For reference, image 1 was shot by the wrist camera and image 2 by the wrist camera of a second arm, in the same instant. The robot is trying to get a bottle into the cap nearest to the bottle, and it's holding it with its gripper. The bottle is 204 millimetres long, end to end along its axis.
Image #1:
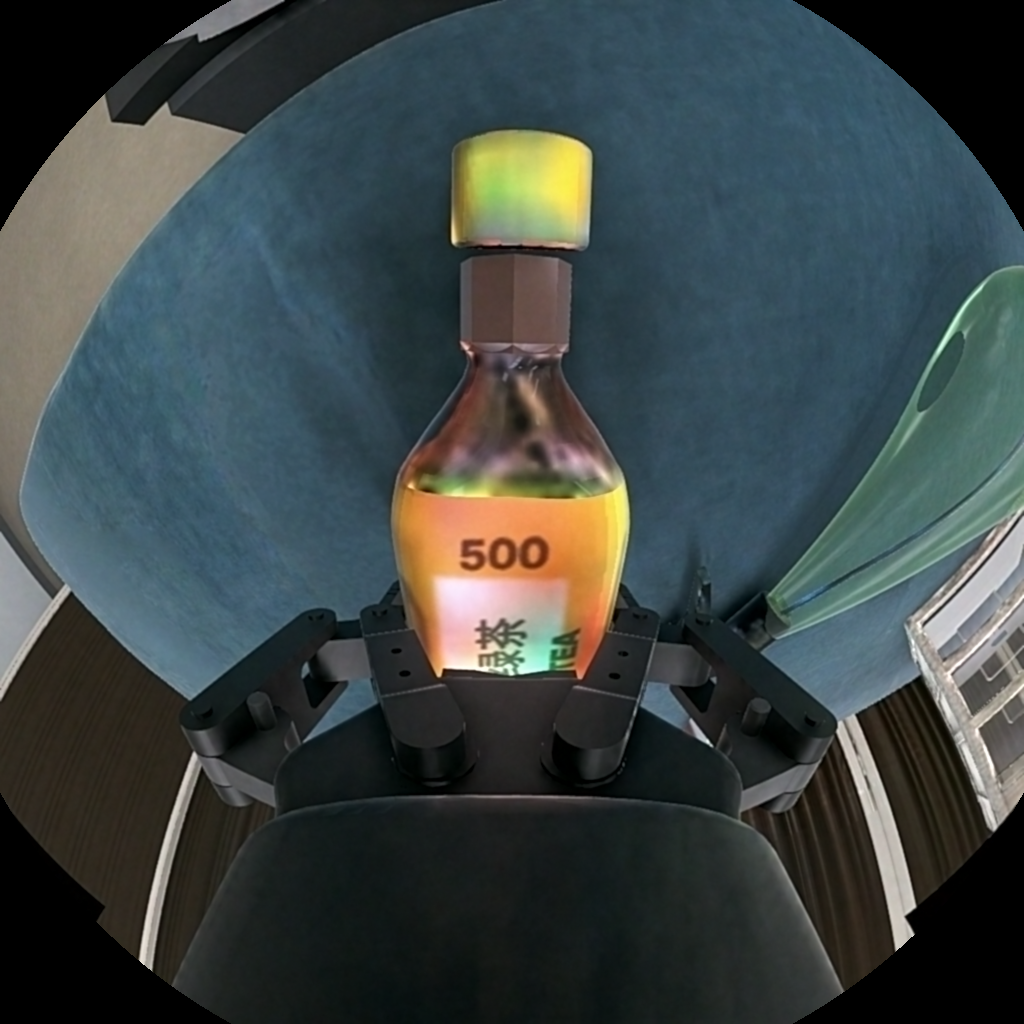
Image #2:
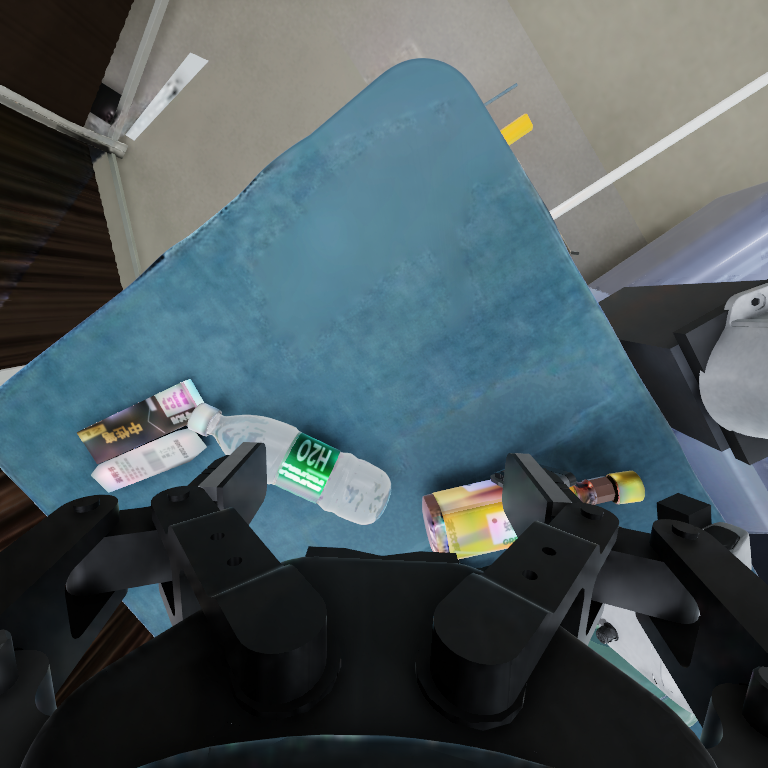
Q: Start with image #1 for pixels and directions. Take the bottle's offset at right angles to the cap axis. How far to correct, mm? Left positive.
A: -1 mm
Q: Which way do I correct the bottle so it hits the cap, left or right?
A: right
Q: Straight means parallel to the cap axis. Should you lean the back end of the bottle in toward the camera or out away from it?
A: away
